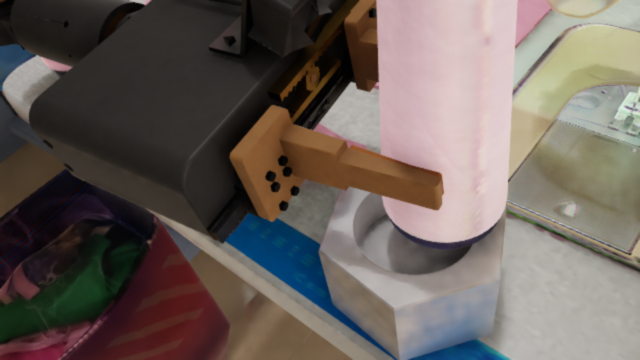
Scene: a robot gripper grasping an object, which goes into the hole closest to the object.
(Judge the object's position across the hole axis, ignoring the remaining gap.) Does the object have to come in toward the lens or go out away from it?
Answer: in
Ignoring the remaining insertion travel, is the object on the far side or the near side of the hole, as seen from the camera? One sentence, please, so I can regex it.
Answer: It is on the far side.
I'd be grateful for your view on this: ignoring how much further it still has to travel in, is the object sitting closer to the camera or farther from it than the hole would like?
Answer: farther
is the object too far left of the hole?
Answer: no
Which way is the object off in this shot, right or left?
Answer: It's off to the right.
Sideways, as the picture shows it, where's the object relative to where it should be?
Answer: Too far right
